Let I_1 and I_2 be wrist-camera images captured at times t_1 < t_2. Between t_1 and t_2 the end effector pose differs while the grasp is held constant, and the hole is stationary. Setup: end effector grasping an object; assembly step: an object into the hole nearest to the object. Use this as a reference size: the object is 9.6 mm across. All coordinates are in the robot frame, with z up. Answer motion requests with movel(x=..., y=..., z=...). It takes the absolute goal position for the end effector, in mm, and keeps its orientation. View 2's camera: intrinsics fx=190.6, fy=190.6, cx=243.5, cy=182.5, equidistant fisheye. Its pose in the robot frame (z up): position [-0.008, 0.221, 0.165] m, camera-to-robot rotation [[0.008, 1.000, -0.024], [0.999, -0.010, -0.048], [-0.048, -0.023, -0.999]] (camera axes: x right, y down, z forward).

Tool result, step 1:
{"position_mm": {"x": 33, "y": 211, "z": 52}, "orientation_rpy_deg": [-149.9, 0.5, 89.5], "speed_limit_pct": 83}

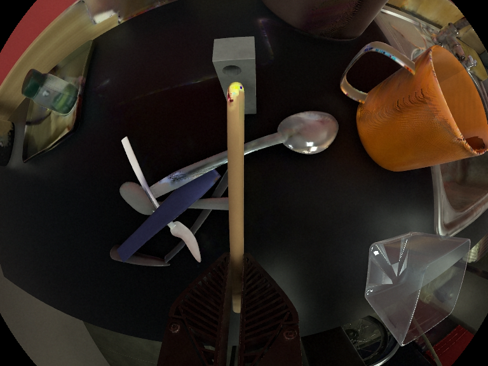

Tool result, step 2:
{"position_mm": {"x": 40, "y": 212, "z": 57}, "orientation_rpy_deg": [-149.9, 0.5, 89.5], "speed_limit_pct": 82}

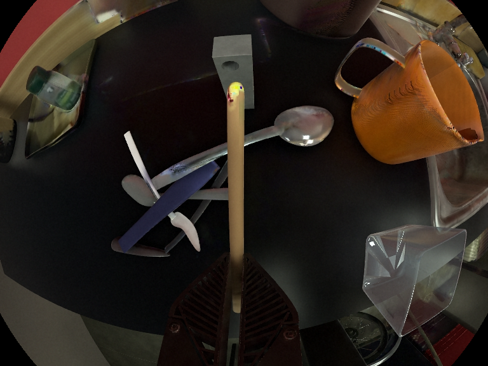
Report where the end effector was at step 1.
{"x": 33, "y": 211, "z": 52}
